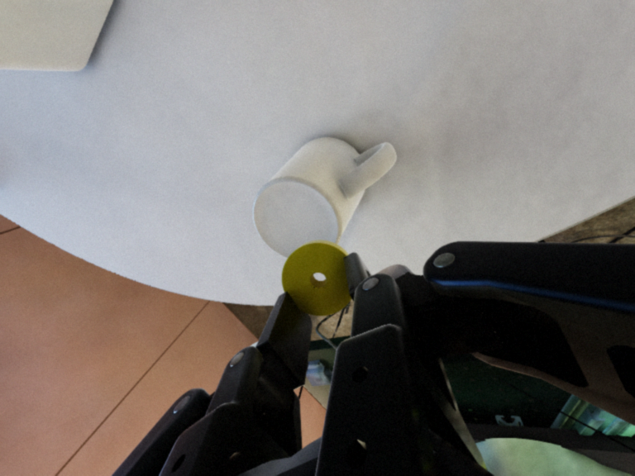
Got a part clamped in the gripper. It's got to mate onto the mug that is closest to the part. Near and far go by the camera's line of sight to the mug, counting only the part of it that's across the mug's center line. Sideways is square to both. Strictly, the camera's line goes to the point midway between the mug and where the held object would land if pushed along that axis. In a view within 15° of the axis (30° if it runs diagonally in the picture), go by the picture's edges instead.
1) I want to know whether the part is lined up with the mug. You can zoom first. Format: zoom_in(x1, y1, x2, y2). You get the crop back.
zoom_in(220, 140, 450, 370)
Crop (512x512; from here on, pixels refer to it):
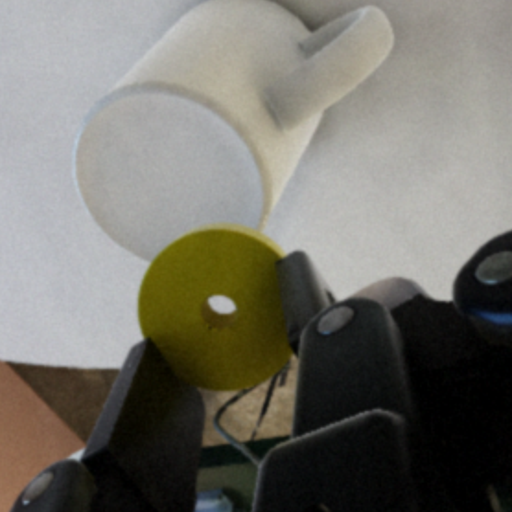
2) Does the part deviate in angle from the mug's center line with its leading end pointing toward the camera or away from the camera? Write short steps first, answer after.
If it were straight, the part would be seen about 43° from end-on
It's seen about 18° from end-on
Its back end leans 43 - 18 = 25° toward the camera, so its leading end points away from the camera
So: away
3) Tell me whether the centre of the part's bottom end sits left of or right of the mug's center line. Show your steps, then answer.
Leading end at (224, 297), mug at (167, 186)
Gap along the axis ≈ 37.9 mm
Pushed straight on, it lands at (253, 216)
Its miss has a component of 90.0 px right
Scale that way ≈ 3.3 px/mm
Offset = 90.0 / 3.3 = 27.3 mm
So: right
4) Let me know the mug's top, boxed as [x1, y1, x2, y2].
[89, 104, 251, 257]
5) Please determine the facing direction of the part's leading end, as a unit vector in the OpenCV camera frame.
[0.12, -0.13, 0.98]
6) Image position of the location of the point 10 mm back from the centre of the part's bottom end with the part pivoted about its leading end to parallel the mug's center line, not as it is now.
(213, 327)
